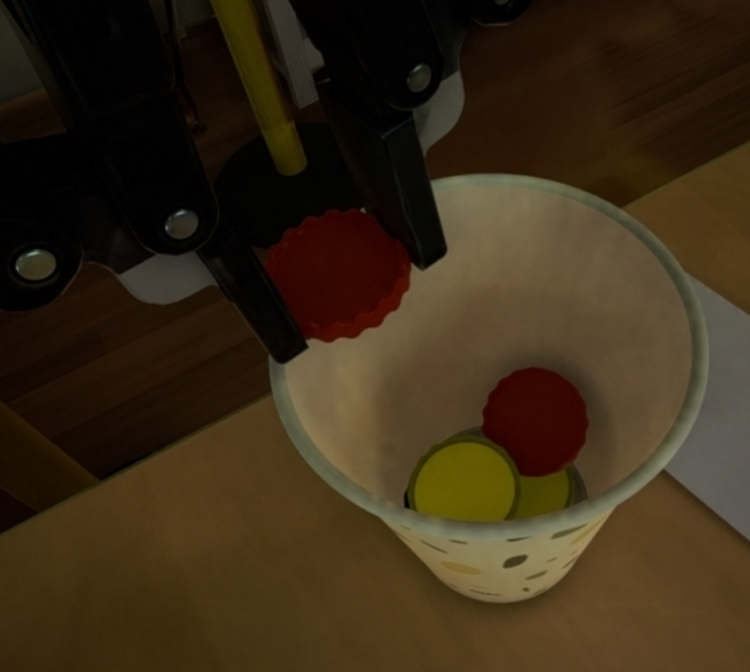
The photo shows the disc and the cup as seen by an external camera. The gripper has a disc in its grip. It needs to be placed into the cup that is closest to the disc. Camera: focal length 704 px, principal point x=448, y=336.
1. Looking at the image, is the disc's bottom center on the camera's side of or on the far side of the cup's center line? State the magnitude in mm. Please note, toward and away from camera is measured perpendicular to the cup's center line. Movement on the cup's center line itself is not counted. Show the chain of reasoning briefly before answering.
Bottom at x=340, y=282, cup at x=483, y=322
Gap along the axis ≈ 1.4 mm
Pushed straight in, it lands at x=341, y=286
Its miss has a component of 63.4 px away from the camera
Scale that way ≈ 3.78 px/mm
Offset = 63.4 / 3.78 = 16.8 mm
=> 16.8 mm to the far side
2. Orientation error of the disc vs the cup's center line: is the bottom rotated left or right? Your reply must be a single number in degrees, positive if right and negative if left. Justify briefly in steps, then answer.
Bottom at x=340, y=282
10 mm back along its center line: x=326, y=251
If it were straight, that would be at x=330, y=251
The difference has a component of 4.1 px left
At about 4.98 px/mm, that's 4.1 / 4.98 = 0.8 mm
Its back end leans asin(0.8 / 10) = 5° that way, so its bottom points right
=> 5
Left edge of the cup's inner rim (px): x=281, y=363
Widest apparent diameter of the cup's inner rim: 413 px
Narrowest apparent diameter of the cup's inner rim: 338 px
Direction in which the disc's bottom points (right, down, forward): [0.16, 0.55, 0.82]
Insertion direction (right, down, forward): [0.08, 0.57, 0.82]
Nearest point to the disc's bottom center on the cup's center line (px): x=483, y=318
